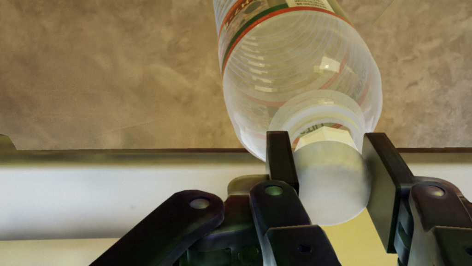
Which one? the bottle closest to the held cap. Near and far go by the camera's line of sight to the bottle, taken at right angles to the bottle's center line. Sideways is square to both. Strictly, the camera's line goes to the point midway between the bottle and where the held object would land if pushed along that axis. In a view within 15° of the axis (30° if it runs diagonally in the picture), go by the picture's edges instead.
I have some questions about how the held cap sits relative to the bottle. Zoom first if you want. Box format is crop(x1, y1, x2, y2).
crop(270, 116, 420, 266)
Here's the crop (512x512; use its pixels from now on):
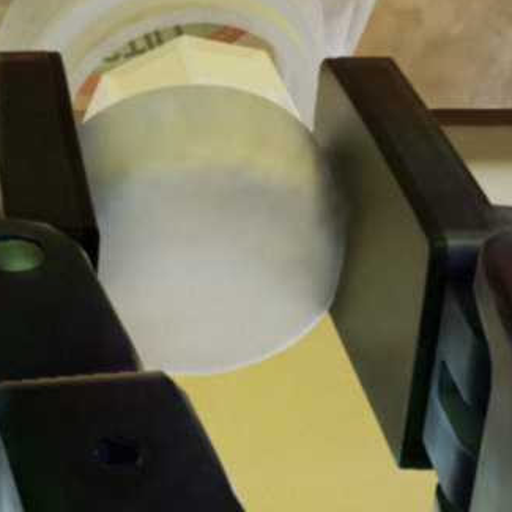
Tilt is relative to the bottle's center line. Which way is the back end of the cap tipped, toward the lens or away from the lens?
Toward the lens
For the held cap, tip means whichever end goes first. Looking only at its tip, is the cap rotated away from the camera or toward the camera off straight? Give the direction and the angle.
Away from the camera, 2°
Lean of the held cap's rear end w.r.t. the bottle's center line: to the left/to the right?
left
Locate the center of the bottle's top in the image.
(202, 171)
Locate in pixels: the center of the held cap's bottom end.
(183, 201)
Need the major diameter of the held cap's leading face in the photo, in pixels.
295 px
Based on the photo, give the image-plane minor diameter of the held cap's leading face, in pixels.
225 px
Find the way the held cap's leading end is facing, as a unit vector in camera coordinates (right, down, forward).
[0.01, -0.56, 0.83]
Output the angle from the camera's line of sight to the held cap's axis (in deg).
39°
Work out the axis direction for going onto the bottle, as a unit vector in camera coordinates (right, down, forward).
[-0.08, -0.56, 0.82]
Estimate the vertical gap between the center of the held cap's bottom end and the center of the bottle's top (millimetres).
4 mm
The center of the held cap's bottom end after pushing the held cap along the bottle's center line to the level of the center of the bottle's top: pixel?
(175, 178)
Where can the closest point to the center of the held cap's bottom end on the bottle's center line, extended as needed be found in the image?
(211, 194)
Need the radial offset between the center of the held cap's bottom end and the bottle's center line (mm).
3 mm
